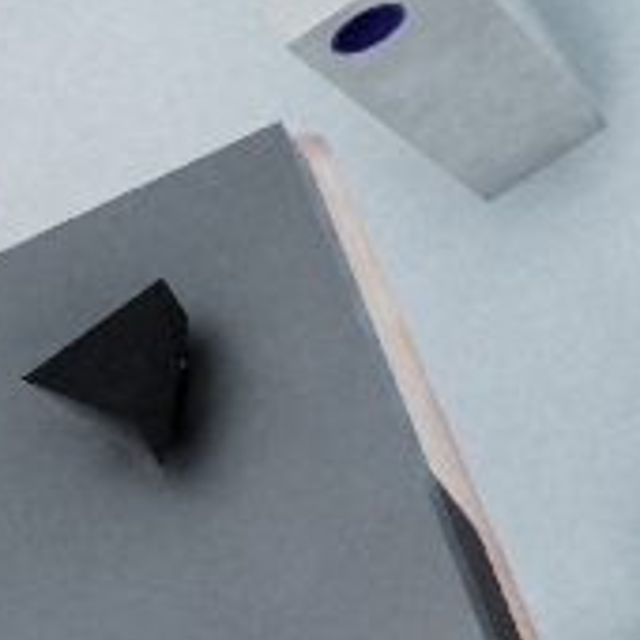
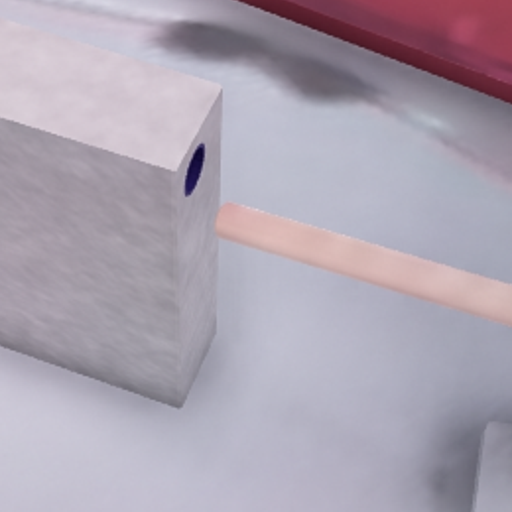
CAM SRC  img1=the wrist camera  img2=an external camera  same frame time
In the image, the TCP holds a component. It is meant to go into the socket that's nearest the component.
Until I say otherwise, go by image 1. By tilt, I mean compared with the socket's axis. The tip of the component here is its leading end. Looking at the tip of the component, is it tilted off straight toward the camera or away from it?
Away

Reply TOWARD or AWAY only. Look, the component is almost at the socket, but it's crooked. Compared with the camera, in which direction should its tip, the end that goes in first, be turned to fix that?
TOWARD

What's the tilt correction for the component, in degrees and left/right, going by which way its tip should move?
5° left

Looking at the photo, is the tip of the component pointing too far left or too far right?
It's pointing too far right.

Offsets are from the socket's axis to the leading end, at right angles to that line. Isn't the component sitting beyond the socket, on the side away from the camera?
No
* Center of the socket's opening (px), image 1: (368, 29)
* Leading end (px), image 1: (298, 145)
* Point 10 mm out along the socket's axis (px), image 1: (428, 135)
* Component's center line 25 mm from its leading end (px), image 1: (418, 427)
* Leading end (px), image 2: (221, 218)
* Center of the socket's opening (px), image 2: (194, 169)
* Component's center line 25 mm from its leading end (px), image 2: (438, 283)
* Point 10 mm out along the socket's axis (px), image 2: (274, 194)
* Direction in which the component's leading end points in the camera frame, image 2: [-0.93, -0.28, 0.22]
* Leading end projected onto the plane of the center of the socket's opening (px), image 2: (165, 201)
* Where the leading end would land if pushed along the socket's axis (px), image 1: (259, 74)
